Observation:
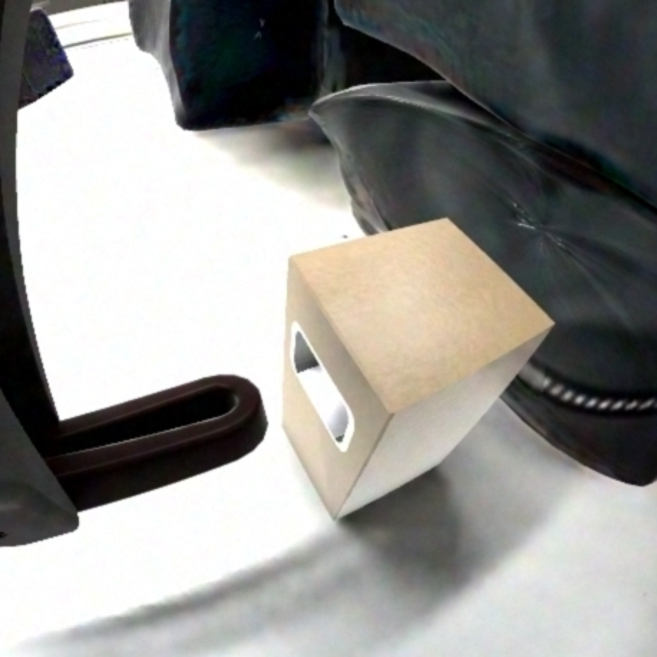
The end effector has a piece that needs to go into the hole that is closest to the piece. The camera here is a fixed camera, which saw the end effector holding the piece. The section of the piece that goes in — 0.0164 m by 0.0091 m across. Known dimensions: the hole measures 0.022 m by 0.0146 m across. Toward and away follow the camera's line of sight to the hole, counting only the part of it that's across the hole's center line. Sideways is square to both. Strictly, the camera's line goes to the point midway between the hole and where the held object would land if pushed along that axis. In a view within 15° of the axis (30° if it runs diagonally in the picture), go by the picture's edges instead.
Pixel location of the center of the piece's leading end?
(262, 401)

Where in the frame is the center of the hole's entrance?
(318, 387)

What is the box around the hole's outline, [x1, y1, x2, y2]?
[293, 325, 350, 447]

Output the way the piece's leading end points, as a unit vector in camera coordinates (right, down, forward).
[0.87, -0.27, 0.42]

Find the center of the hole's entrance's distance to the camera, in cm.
8.1 cm

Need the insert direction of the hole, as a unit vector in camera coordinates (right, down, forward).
[0.87, -0.25, 0.43]

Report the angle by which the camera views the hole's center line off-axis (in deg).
72.7°

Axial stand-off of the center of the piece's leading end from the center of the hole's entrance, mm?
12.4 mm

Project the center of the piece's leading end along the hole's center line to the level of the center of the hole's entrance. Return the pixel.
(324, 378)

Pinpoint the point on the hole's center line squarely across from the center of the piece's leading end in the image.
(260, 409)

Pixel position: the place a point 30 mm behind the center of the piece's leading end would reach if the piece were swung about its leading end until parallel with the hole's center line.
(102, 453)

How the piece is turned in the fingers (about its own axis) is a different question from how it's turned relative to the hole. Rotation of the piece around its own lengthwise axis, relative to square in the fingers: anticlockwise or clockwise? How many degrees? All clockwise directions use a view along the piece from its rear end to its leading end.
Anticlockwise, 23.9°

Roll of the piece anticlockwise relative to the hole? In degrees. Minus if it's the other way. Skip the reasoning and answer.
+22.6

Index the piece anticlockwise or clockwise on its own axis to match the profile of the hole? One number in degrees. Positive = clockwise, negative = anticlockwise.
+22.6

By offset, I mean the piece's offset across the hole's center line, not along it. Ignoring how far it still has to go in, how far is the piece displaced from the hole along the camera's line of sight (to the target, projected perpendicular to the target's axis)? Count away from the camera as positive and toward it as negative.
-5.9 mm

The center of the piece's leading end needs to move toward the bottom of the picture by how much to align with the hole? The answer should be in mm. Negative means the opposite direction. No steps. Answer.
+1.3

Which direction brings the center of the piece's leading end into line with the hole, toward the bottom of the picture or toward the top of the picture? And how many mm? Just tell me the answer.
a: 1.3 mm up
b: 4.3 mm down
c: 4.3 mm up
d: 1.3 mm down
d
